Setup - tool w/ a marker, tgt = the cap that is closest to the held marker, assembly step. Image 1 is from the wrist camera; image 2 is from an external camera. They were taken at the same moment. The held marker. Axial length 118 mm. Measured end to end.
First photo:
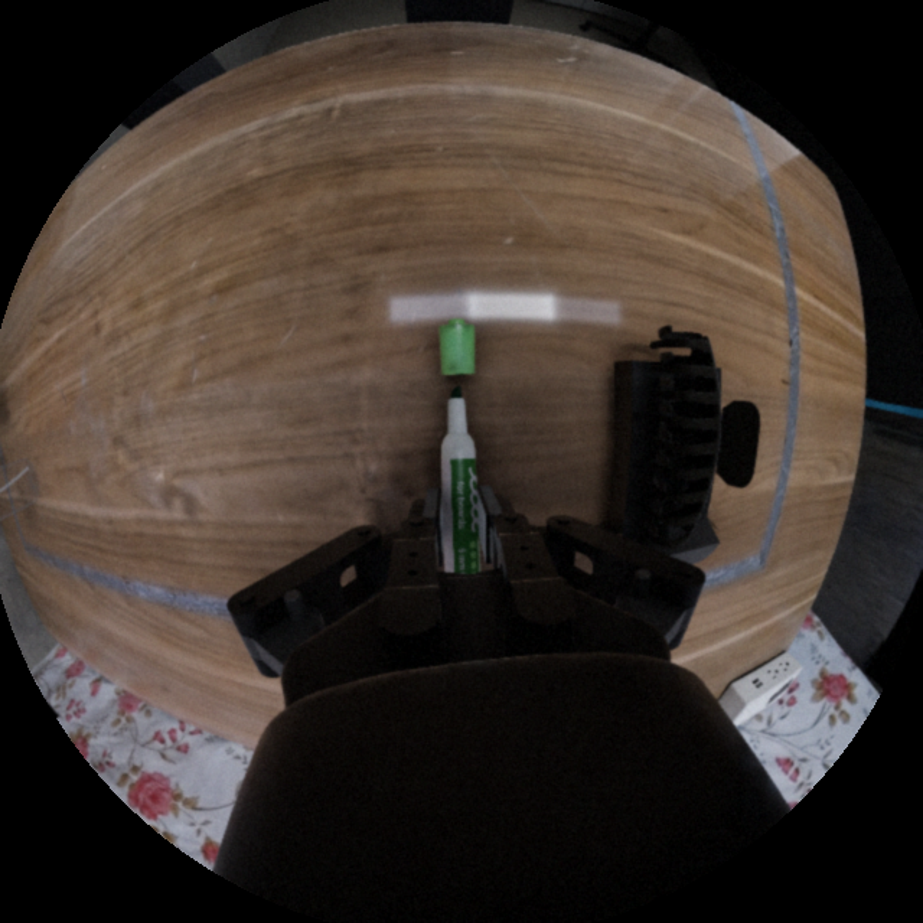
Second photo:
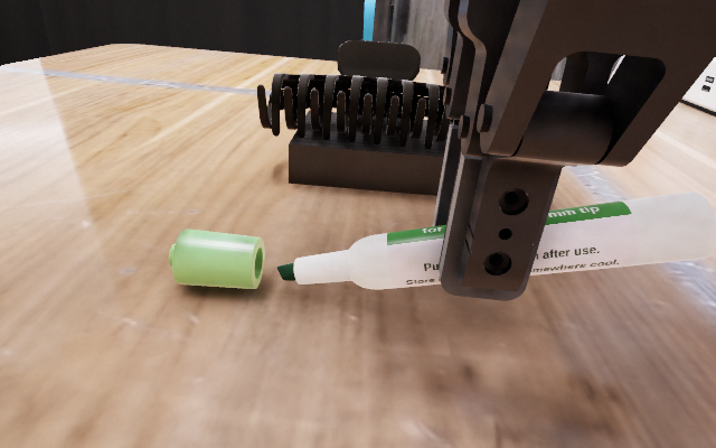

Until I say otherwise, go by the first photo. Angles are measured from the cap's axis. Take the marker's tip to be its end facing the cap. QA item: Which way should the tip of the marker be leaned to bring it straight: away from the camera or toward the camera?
The tip should be leaned 14° toward the camera.
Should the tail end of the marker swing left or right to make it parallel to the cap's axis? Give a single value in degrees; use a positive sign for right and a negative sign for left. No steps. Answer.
0
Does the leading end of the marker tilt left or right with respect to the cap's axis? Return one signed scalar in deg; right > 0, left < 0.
0
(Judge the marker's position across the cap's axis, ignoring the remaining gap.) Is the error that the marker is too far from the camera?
Yes
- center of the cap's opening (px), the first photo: [458, 374]
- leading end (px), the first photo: [457, 386]
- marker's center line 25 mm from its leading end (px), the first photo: [459, 437]
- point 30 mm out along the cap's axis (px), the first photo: [460, 436]
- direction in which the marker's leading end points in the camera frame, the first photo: [-0.04, -1.00, 0.00]
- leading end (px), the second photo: [276, 271]
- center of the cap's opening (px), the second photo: [258, 263]
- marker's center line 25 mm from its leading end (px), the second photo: [357, 261]
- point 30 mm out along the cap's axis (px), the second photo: [356, 272]
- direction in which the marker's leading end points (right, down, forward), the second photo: [-0.98, 0.13, 0.14]
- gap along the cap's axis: 5.6 mm
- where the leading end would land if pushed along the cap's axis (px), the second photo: [258, 269]
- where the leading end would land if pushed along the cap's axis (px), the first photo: [457, 374]
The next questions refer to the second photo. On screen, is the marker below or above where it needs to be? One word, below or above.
below
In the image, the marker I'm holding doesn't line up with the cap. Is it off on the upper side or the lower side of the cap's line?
lower
